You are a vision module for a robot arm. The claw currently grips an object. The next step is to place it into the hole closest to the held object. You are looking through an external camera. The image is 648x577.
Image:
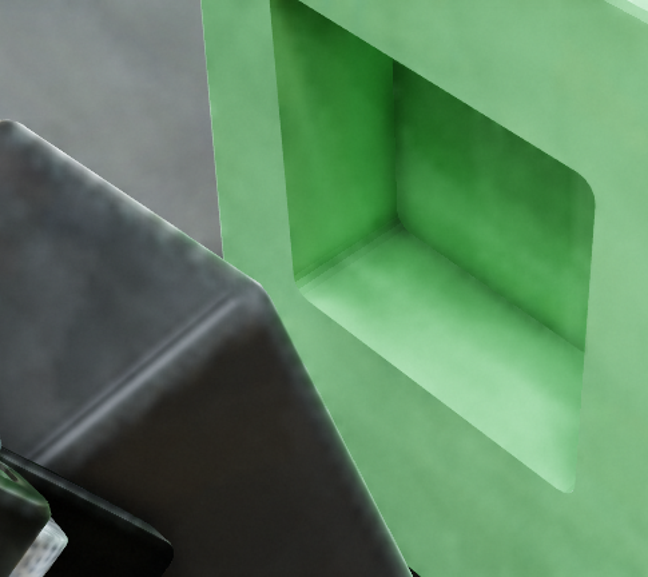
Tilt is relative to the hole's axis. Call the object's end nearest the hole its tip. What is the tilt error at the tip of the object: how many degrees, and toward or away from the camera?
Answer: 10.9° toward the camera
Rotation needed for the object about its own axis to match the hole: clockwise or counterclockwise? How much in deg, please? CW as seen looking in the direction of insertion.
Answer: 11.2 degrees clockwise
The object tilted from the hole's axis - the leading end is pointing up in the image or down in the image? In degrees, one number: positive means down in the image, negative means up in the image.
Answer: -6.4
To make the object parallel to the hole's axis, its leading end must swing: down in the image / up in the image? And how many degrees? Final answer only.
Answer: 6.4 degrees down
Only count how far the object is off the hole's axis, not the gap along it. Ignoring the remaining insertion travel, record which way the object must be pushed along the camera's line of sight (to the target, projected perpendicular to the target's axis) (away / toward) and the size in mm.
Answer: Away, 4.0 mm
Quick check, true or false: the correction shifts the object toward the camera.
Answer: False
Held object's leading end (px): (216, 348)
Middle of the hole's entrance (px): (423, 245)
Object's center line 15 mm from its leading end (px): (144, 407)
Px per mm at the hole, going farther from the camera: 3.0
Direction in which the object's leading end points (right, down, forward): [0.73, -0.61, 0.31]
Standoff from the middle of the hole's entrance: 0.0461 m
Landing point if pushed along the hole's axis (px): (418, 216)
